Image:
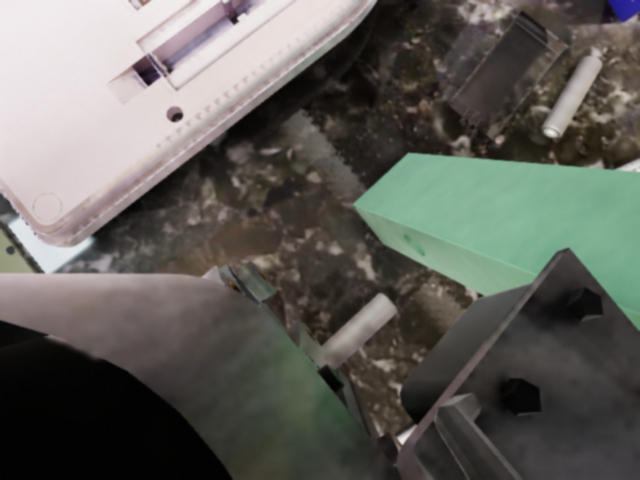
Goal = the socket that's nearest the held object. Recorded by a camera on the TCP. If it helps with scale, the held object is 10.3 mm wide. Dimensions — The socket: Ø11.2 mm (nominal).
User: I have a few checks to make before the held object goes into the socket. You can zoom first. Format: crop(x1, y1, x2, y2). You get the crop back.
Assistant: crop(290, 220, 460, 390)
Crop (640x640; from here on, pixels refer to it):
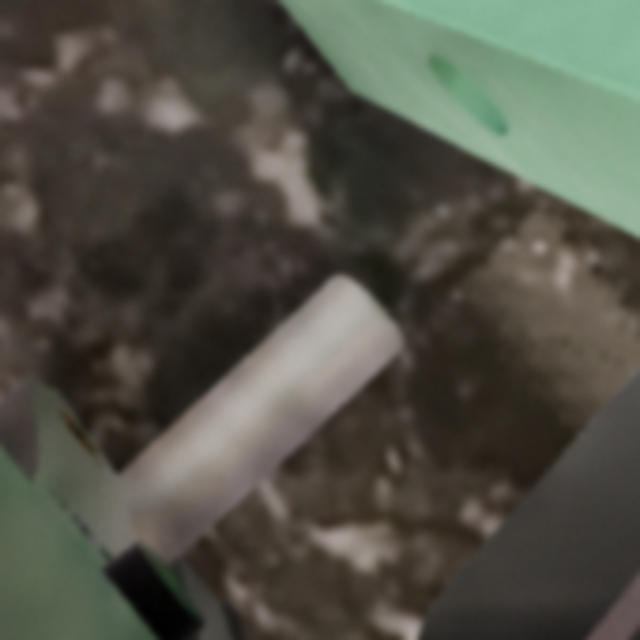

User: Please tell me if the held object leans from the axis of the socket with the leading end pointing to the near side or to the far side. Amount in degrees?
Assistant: 2° to the far side

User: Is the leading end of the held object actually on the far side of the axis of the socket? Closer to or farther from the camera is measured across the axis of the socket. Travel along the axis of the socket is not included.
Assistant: yes

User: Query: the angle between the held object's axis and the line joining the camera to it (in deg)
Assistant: 82

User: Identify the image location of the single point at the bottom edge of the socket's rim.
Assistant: (507, 134)

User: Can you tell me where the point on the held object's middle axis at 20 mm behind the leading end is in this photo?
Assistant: (235, 435)

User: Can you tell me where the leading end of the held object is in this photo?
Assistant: (374, 306)

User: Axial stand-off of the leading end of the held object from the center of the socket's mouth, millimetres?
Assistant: 21.0 mm

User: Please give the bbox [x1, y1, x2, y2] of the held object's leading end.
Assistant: [340, 270, 408, 343]

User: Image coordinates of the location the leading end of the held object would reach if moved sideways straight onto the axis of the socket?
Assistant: (320, 235)

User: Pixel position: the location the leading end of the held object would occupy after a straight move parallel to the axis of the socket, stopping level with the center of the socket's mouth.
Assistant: (515, 171)

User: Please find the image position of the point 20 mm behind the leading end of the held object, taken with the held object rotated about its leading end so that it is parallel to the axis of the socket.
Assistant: (238, 438)

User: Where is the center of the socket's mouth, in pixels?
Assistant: (467, 95)

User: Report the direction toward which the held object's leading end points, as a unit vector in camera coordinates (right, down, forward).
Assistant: [0.75, -0.66, 0.12]

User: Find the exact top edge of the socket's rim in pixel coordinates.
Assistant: (428, 56)

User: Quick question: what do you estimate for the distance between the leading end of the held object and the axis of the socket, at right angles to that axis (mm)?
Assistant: 13.2
